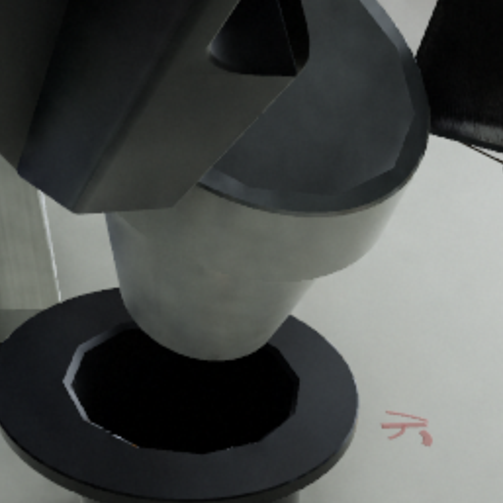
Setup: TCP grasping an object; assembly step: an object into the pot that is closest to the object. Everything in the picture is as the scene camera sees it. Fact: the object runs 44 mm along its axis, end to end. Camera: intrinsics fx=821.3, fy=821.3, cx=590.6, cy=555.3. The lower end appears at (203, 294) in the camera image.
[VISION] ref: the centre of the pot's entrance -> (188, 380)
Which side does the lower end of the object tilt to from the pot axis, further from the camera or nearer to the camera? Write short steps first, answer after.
If it were straight, the object would be seen about 56° from end-on
It's seen about 31° from end-on
Its tail end leans 56 - 31 = 25° nearer to the camera, so its lower end points further from the camera
=> Further
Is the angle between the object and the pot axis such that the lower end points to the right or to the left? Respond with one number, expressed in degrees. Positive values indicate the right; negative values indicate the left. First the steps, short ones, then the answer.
Lower end at (203, 294)
30 mm back along its center line: (238, 152)
If it were straight, that would be at (192, 60)
The difference has a component of 39.6 px to the right
At about 10.18 px/mm, that's 39.6 / 10.18 = 3.9 mm
Its tail end leans asin(3.9 / 30) = 7° that way, so its lower end points to the left
=> -7
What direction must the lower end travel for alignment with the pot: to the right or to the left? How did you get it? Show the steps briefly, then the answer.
Lower end at (203, 294), pot at (188, 380)
Gap along the axis ≈ 16.3 mm
Pushed straight in, it lands at (207, 387)
Its miss has a component of 18.3 px to the right
Scale that way ≈ 7.33 px/mm
Offset = 18.3 / 7.33 = 2.5 mm
=> Left
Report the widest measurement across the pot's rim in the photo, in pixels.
225 px
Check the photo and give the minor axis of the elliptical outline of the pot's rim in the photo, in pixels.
130 px
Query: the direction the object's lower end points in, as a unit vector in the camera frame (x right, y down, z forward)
[-0.51, 0.25, 0.82]
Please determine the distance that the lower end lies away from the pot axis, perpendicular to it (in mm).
2.9 mm
